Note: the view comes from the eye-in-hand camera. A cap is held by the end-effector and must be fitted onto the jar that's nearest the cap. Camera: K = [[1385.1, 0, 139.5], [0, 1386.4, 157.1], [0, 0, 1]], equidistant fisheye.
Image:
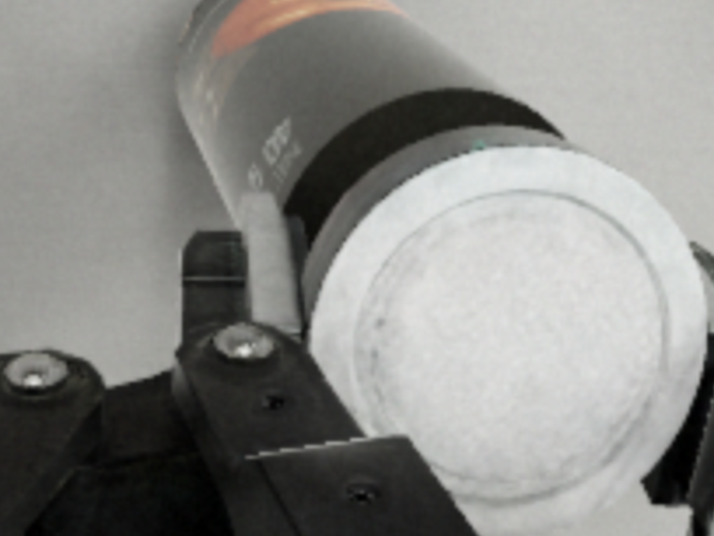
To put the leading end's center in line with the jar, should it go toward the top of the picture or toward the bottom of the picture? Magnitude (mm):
0 mm
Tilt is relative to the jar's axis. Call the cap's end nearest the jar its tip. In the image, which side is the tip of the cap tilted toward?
Right
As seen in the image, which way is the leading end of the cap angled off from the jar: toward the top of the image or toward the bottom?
bottom
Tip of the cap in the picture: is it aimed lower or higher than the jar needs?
lower
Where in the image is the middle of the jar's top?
(440, 255)
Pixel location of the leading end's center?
(485, 316)
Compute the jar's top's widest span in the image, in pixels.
341
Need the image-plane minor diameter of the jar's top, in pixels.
298
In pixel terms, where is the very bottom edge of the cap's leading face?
(472, 493)
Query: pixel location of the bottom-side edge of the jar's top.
(426, 409)
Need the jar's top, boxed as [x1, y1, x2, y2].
[271, 87, 597, 410]
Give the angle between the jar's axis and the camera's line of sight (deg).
28.4
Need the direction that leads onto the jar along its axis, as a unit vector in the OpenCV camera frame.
[-0.10, -0.31, 0.95]
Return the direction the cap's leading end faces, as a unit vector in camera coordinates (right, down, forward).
[0.02, -0.17, 0.98]
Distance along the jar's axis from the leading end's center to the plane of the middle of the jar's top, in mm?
18 mm
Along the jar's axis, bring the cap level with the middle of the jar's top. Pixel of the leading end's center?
(436, 253)
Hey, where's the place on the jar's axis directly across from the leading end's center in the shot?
(490, 319)
